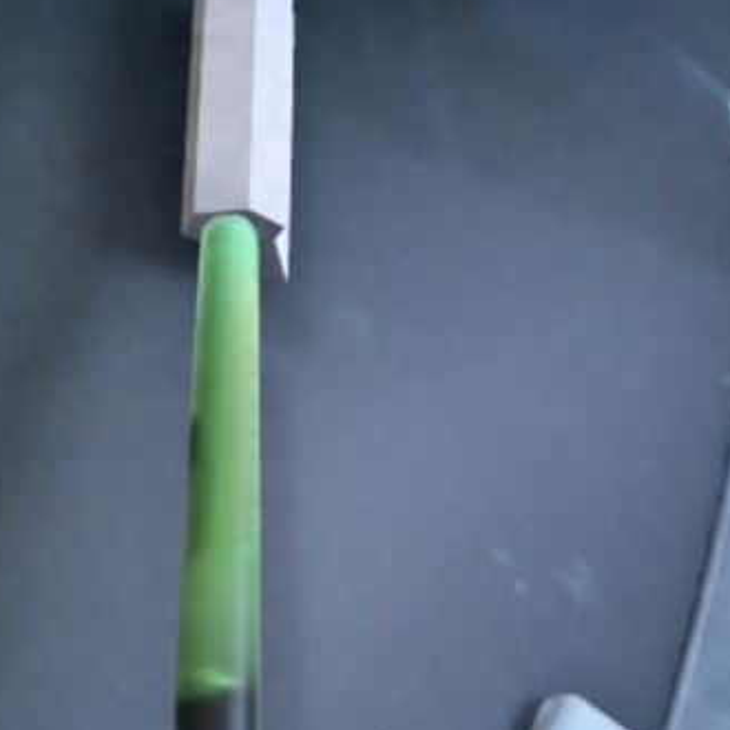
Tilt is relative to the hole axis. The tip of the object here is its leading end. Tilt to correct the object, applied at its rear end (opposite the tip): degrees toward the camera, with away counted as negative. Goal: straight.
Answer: -20°
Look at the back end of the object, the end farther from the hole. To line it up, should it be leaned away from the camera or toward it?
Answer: Away
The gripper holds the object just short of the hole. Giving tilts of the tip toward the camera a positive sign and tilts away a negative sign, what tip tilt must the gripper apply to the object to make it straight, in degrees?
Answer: +20°
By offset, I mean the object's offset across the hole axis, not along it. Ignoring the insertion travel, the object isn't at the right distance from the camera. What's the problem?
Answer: It's too close to the camera.
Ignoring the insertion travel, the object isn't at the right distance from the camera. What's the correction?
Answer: Move it farther from the camera.
